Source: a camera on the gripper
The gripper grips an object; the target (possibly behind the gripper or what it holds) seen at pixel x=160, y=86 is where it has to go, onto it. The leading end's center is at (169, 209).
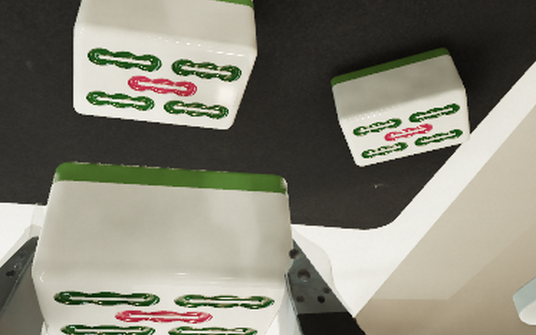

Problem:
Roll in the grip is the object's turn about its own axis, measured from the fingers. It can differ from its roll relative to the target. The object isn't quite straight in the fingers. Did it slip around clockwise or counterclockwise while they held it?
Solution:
It slipped around clockwise, 8 degrees.

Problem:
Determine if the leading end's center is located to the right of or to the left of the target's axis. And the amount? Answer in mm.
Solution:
Right, 4.3 mm

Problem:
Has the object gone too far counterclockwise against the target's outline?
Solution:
Yes

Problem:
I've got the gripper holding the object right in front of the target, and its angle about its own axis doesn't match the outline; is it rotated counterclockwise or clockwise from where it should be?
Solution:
It's rotated 4° counterclockwise from where it should be.
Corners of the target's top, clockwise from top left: (74, 26), (258, 55), (228, 133), (71, 114)
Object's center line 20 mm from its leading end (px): (163, 307)
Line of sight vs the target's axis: 49°
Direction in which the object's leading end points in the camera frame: [-0.04, -0.72, 0.70]
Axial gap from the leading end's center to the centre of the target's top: 34.9 mm
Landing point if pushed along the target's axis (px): (177, 86)
